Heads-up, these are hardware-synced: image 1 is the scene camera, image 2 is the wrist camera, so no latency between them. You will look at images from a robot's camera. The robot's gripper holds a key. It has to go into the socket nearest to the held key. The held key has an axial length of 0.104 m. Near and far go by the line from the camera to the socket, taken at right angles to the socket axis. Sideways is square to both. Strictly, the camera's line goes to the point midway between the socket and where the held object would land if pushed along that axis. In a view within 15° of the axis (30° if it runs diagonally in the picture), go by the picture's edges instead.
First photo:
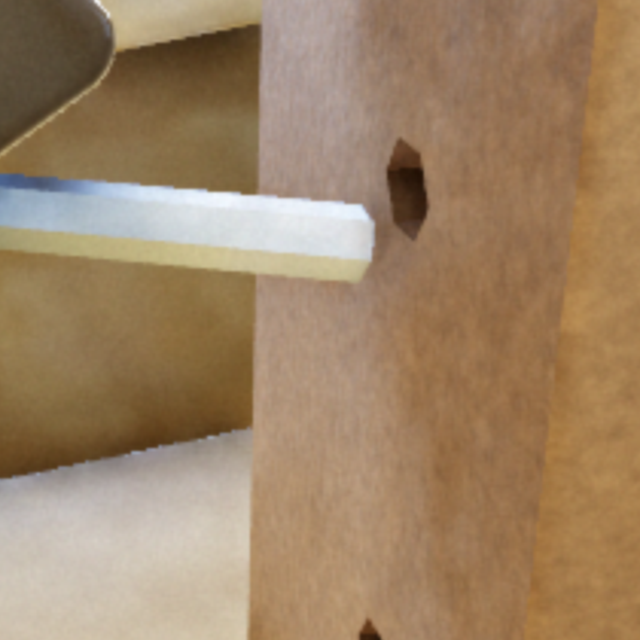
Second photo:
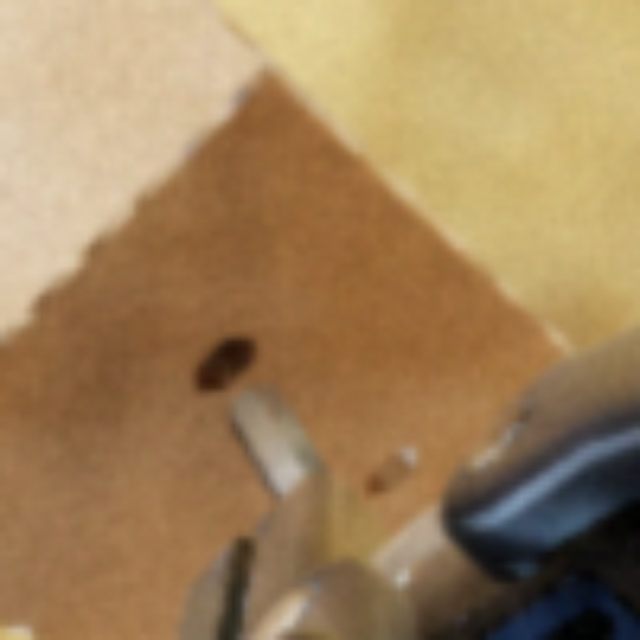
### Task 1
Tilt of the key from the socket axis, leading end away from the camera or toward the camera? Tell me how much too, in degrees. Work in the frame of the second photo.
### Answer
8 deg away
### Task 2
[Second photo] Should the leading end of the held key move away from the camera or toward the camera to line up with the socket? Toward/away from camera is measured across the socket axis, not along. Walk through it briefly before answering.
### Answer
The second photo: leading end at (251, 404), socket at (224, 365)
The first photo: leading end at (362, 244), socket at (406, 189)
Let g be the gap along the axis, d the offset away from the second photo's camera, and s the offset to the right in the second photo
s ≈ -0.5 mm
In the second photo it looks 4.1 mm out along the axis: 0.88 g + 0.48 d = 4.1
In the first photo it looks 3.5 mm across the axis (down is positive): 0.85 d + 0.53 s = 3.5
Solving: g = 2.2 mm, d = 4.4 mm
Answer: Toward
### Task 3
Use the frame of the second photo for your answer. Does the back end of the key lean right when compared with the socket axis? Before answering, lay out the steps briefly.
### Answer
Leading end at (251, 404)
10 mm back along its center line: (301, 486)
If it were straight, that would be at (320, 482)
The difference has a component of 16.8 px left
At about 11.77 px/mm, that's 16.8 / 11.77 = 1.4 mm
Its back end leans asin(1.4 / 10) = 8° that way, so its leading end points right
Answer: No
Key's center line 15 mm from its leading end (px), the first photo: (143, 224)
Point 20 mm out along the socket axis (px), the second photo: (365, 525)
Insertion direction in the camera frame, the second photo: [-0.56, -0.67, 0.49]
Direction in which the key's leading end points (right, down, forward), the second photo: [-0.39, -0.70, 0.60]
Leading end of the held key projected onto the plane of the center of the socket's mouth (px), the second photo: (236, 387)
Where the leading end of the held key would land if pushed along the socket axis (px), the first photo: (396, 240)
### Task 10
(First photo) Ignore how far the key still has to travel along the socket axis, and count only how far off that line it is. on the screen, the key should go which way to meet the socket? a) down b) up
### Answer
b
